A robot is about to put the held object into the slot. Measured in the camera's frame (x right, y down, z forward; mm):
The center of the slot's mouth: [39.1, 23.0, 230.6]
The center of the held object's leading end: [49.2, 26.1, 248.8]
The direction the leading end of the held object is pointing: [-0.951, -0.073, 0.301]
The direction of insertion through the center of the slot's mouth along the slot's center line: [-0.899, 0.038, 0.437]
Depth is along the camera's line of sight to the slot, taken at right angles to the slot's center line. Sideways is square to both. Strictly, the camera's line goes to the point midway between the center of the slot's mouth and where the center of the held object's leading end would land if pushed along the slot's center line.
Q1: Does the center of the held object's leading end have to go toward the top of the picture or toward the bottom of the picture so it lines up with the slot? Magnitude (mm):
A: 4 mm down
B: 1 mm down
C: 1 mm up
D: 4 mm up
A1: C

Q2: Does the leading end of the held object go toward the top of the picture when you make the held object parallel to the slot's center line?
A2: No

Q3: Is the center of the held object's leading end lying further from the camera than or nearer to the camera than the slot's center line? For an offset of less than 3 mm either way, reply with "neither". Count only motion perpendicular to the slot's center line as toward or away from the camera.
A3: Further

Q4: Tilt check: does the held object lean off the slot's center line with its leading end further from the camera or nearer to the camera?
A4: Nearer
